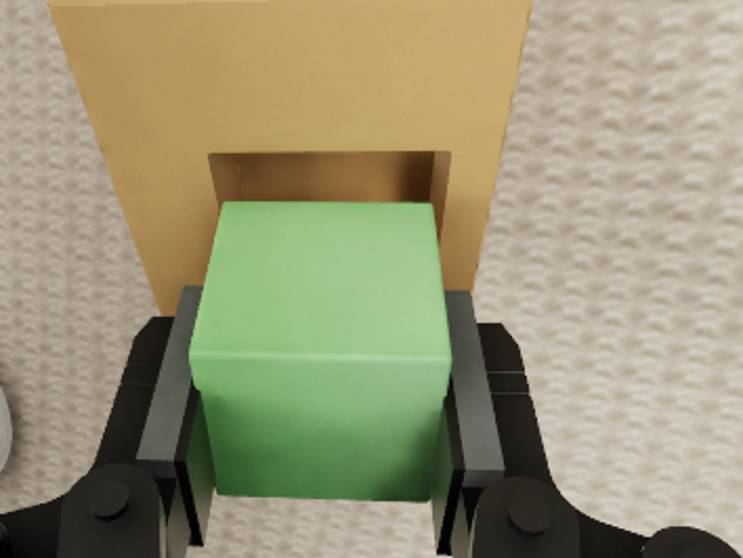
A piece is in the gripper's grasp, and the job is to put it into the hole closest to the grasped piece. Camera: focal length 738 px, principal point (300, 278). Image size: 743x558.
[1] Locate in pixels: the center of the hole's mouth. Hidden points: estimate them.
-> (331, 233)
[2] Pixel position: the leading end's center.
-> (327, 278)
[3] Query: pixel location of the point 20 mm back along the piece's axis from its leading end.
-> (324, 357)
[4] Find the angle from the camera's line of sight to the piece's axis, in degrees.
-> 42.1°
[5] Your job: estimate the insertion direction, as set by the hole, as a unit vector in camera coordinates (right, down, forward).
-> [0.05, -0.79, 0.61]
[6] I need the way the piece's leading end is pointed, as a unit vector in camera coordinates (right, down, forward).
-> [0.06, -0.67, 0.74]
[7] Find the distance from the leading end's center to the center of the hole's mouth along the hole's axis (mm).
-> 8 mm
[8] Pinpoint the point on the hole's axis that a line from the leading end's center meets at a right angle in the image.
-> (330, 264)
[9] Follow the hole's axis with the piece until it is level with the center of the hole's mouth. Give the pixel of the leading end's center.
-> (328, 247)
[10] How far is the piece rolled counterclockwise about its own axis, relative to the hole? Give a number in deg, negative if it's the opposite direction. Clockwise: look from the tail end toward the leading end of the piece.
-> -1.0
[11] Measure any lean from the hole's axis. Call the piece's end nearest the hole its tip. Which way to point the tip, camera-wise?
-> Toward the camera.
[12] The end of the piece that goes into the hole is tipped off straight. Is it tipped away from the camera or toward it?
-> away
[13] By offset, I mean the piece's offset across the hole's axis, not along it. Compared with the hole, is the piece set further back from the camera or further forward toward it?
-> Further back
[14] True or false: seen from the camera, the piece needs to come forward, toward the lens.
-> True
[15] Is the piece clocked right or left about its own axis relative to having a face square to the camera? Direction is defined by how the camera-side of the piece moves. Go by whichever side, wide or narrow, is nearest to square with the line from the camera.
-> left
